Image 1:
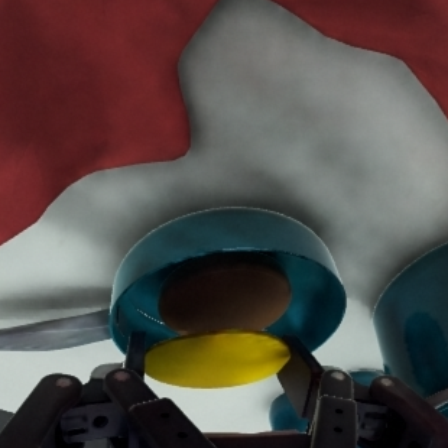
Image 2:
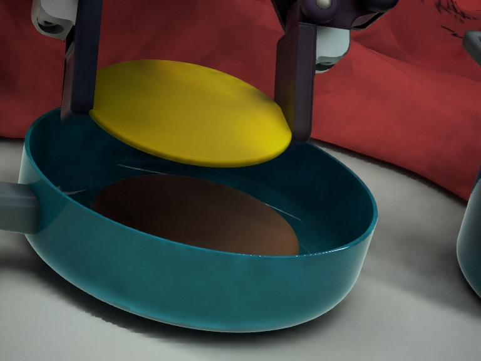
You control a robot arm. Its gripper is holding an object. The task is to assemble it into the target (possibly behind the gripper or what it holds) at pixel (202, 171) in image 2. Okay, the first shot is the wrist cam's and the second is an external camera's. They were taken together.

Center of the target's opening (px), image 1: (229, 330)
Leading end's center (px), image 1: (215, 361)
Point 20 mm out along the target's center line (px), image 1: (233, 369)
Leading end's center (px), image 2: (187, 113)
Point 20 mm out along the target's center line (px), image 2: (217, 112)
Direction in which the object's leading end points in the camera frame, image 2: [-0.23, 0.85, 0.47]
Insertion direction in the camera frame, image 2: [-0.23, 0.89, 0.39]
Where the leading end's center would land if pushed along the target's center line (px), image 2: (175, 163)
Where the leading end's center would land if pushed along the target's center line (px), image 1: (212, 327)
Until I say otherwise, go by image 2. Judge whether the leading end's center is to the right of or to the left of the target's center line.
Left
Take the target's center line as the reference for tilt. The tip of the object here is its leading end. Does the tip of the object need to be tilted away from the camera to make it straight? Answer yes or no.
no
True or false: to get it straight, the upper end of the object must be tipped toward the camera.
False
